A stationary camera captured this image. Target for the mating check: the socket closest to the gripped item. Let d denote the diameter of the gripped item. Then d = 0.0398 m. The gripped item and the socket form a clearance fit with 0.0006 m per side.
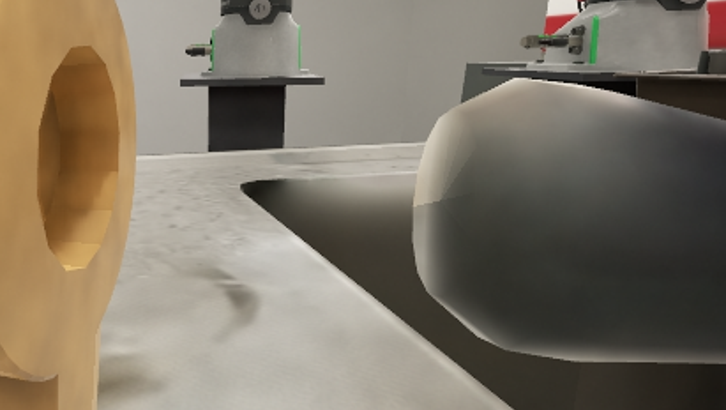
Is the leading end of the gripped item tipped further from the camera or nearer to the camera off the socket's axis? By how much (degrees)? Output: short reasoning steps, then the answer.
Leading end at (439, 200)
30 mm back along its center line: (702, 237)
If it were straight, that would be at (687, 214)
The difference has a component of 15.6 px nearer to the camera
At about 7.19 px/mm, that's 15.6 / 7.19 = 2.2 mm
Its rear end leans asin(2.2 / 30) = 4° that way, so its leading end points further from the camera
Answer: further, 4°
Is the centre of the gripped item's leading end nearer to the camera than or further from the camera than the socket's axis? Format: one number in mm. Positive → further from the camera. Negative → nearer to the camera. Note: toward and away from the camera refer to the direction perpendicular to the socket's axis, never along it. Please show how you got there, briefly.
Leading end at (439, 200), socket at (88, 156)
Gap along the axis ≈ 57.8 mm
Pushed straight in, it lands at (93, 181)
Its miss has a component of 6.6 px further from the camera
Scale that way ≈ 1.82 px/mm
Offset = 6.6 / 1.82 = 3.6 mm
Answer: 3.6
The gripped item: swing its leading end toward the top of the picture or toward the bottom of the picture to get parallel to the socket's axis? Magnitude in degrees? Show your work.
Leading end at (439, 200)
30 mm back along its center line: (702, 237)
If it were straight, that would be at (687, 214)
The difference has a component of 21.9 px toward the bottom of the picture
At about 7.41 px/mm, that's 21.9 / 7.41 = 3.0 mm
Its rear end leans asin(3.0 / 30) = 6° that way, so its leading end points toward the top of the picture
Answer: down, 6°
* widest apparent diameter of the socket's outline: 224 px
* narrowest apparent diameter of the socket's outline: 81 px
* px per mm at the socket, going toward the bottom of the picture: 5.4
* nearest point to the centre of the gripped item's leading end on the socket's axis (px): (449, 170)
